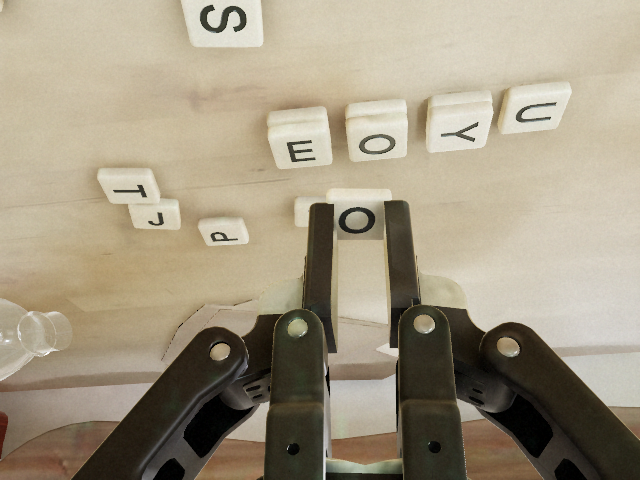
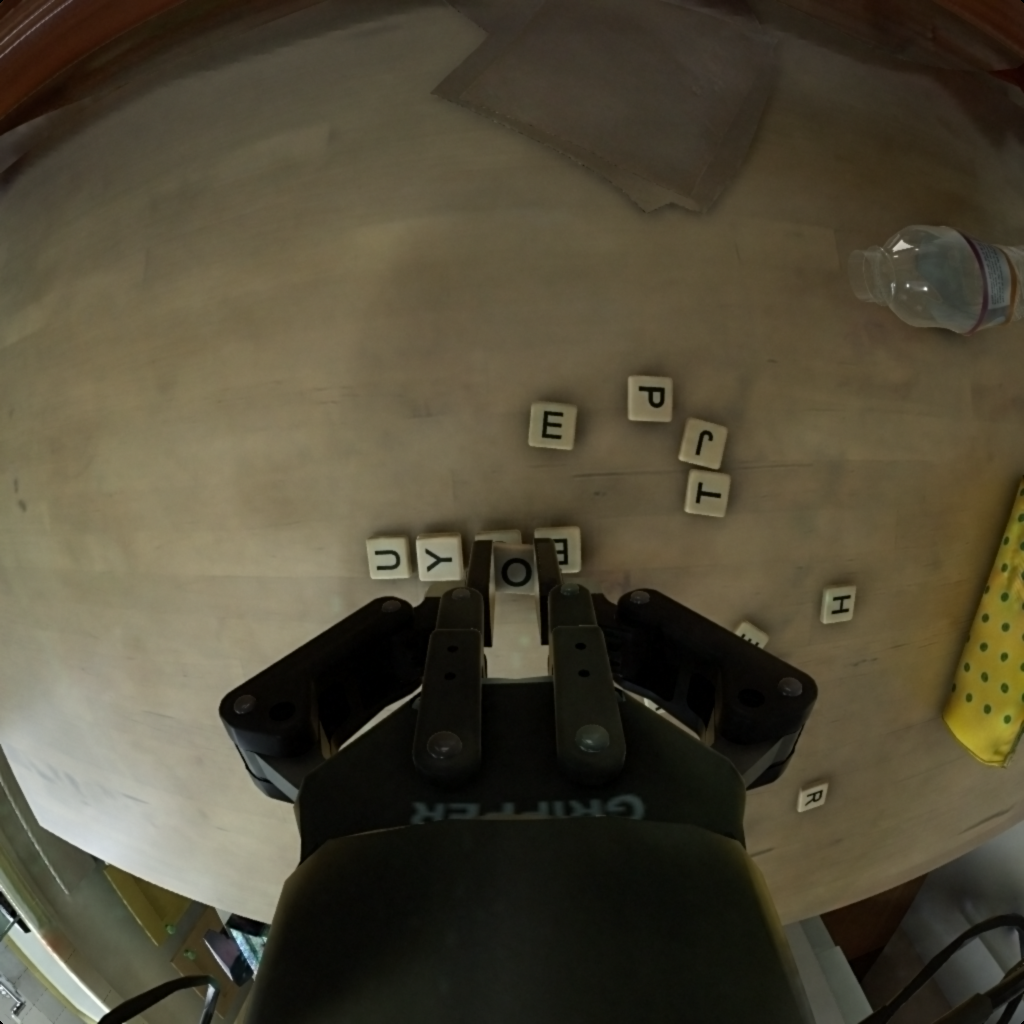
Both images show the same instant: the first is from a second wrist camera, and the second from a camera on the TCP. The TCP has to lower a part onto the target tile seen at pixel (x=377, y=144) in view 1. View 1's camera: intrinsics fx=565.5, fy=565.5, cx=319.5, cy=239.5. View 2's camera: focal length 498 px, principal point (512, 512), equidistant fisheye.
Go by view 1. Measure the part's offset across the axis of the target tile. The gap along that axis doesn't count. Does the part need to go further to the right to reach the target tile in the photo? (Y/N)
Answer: Y

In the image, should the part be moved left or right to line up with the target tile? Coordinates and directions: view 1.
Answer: Right

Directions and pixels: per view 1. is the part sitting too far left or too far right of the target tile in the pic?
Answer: too far left

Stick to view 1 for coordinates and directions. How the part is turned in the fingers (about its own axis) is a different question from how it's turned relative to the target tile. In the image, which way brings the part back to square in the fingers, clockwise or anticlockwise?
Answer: anticlockwise

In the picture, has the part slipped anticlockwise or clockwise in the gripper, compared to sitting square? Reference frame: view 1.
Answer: clockwise

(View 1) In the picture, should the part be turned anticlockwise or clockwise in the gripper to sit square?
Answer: anticlockwise

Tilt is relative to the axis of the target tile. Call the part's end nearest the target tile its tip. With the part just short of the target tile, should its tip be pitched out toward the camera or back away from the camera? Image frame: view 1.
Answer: Out toward the camera

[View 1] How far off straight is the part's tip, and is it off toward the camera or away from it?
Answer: 14°, away from the camera

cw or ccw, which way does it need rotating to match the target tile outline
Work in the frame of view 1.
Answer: ccw

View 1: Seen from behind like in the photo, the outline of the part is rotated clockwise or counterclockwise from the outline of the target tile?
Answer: clockwise
